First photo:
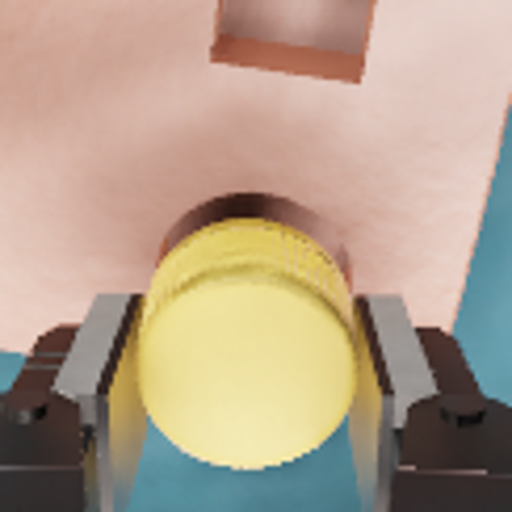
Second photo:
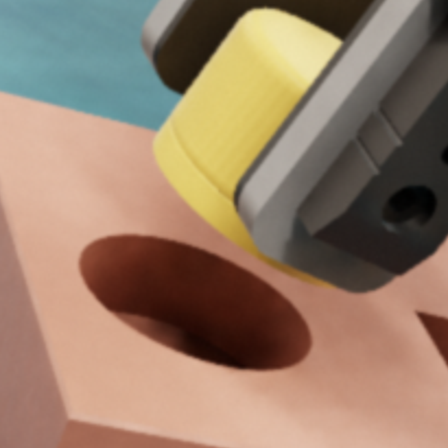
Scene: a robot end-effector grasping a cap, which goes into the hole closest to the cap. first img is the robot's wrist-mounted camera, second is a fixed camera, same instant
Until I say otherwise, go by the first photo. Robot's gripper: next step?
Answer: Tilt the cap's back end 3° left and 12° away from the camera, pivoting on its leading end. Move the cap 2.6 mm away from the camera. Then guide it straight in.
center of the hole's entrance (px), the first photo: (253, 279)
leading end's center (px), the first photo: (248, 316)
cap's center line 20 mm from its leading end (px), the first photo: (247, 375)
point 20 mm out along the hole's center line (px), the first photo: (242, 352)
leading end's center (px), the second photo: (255, 207)
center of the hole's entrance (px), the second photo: (196, 300)
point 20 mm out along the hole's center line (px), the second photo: (253, 163)
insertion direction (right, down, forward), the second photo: [-0.36, 0.81, 0.45]
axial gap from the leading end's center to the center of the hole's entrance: 14.4 mm
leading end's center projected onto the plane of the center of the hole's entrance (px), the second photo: (215, 304)
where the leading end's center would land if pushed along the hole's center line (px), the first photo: (255, 265)
